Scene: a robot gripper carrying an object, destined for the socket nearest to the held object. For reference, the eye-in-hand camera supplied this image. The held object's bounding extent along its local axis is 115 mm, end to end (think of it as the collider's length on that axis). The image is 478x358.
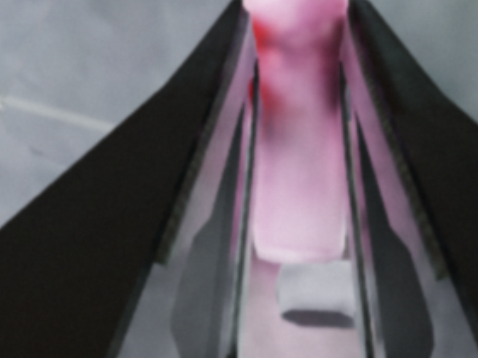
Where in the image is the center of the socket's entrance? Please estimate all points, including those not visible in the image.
(324, 291)
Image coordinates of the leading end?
(299, 241)
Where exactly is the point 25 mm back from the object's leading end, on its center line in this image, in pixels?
(297, 154)
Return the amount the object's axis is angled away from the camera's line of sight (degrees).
38.0 degrees
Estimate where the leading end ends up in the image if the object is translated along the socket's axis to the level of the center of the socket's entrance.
(298, 253)
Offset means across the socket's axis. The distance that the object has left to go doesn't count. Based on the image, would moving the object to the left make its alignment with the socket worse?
Yes
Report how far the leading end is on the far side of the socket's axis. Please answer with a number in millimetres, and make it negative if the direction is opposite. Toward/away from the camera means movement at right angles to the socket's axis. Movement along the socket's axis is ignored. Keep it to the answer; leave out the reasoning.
6.1
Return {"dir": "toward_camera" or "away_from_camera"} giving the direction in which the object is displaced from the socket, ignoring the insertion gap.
{"dir": "away_from_camera"}
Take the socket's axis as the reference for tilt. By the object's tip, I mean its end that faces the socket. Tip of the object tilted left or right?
Right
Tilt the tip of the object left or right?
Left
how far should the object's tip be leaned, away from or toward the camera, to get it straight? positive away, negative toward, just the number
+12.7°
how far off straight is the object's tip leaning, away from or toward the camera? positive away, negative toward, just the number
-12.7°
